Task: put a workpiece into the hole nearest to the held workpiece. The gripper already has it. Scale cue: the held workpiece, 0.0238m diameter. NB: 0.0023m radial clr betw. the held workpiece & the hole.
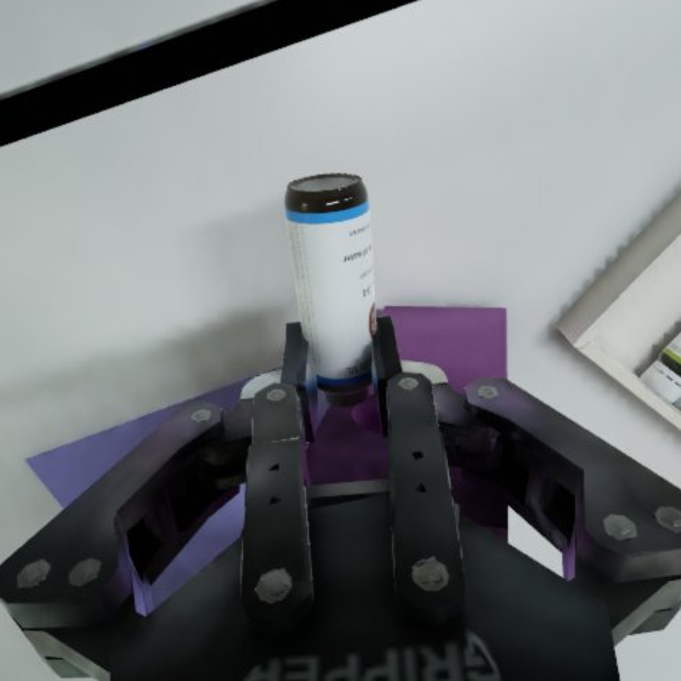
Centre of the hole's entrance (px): (392, 411)
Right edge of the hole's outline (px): (433, 408)
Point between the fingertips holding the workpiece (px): (341, 344)
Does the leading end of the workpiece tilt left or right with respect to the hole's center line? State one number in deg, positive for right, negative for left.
0
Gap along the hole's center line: 9.0 mm
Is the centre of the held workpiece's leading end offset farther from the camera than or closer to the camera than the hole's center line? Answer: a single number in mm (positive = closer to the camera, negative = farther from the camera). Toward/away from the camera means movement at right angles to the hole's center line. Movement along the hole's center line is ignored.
0.7
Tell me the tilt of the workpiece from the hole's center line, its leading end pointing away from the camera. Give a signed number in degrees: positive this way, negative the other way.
6
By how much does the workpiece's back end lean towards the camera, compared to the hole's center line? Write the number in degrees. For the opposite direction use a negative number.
6
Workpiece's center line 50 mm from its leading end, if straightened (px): (332, 250)
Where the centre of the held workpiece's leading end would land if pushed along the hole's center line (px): (348, 415)
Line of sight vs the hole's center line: 58°
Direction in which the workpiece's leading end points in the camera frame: [0.08, 0.85, 0.52]
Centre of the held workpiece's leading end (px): (346, 393)
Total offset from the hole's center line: 15.7 mm
